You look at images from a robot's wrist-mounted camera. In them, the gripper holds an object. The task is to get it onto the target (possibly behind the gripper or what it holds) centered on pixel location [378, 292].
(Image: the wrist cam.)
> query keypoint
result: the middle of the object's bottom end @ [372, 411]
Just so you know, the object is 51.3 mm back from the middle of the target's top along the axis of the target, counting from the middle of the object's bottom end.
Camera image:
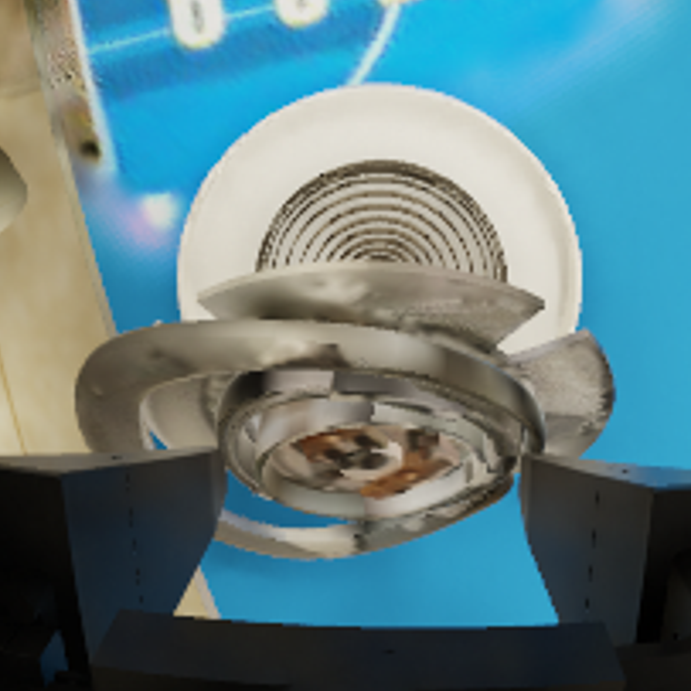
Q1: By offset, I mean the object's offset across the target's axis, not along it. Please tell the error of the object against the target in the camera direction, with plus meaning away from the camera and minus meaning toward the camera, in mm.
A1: +9.8 mm

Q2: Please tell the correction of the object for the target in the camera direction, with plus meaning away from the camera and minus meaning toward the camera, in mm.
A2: -9.8 mm

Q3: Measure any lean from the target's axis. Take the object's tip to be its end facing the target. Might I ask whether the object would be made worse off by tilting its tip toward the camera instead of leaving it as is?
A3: Yes

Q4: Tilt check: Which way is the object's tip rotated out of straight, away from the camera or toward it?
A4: The tip is rotated 34° toward the camera.

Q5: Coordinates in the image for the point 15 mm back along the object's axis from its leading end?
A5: [371, 475]

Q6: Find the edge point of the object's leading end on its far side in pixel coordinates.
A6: [367, 506]

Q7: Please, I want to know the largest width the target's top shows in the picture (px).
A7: 405 px

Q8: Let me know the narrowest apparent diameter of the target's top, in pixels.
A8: 382 px

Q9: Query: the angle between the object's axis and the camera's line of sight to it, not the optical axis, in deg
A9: 60°

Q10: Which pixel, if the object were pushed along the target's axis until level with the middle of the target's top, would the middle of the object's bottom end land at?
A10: [376, 327]

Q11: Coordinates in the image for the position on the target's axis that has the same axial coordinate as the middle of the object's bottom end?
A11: [375, 369]
